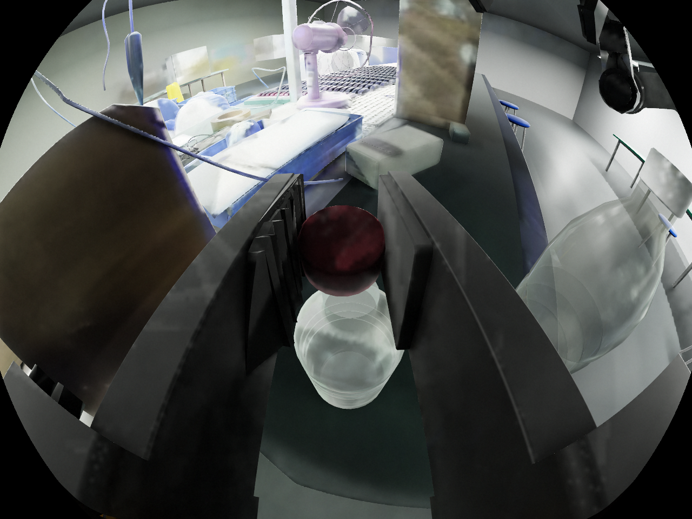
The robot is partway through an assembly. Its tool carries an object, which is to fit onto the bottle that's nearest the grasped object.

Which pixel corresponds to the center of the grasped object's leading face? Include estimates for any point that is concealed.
[342, 262]
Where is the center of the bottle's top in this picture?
[350, 292]
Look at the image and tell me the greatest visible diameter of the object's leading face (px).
78 px
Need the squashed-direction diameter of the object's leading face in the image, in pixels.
66 px
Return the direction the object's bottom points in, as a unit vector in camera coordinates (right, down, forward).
[0.00, 0.54, 0.84]
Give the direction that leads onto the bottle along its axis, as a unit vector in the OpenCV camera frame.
[0.01, 0.66, 0.76]
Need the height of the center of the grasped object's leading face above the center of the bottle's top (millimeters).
18.4 mm
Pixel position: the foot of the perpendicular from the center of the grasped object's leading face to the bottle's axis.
[351, 260]
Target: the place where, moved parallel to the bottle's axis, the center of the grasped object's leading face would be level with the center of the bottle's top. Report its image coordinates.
[343, 293]
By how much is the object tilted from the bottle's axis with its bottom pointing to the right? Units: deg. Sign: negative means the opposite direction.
0
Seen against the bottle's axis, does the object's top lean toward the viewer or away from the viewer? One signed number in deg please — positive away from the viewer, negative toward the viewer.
-8
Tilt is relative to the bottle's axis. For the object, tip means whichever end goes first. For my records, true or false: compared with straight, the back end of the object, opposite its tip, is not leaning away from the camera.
True
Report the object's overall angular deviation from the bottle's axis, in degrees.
8°
